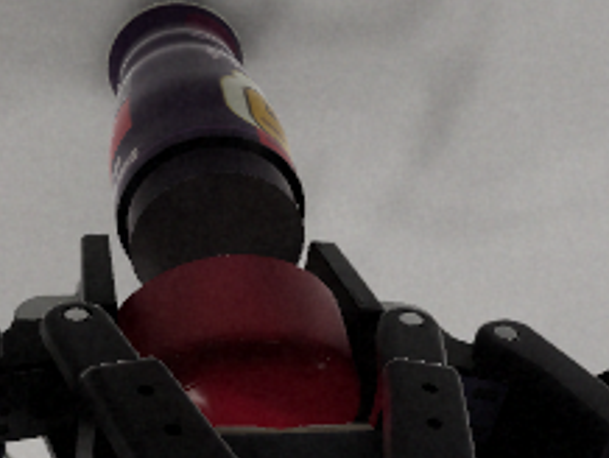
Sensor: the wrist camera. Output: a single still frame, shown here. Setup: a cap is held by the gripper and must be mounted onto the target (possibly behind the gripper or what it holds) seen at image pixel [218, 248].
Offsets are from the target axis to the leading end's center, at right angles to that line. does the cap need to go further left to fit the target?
no
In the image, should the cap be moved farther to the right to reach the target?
Yes
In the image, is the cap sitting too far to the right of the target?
No
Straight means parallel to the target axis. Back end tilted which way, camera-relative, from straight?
Away from the camera.
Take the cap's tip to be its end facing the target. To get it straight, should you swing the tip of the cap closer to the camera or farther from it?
farther
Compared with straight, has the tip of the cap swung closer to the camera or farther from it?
closer
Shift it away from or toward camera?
Toward
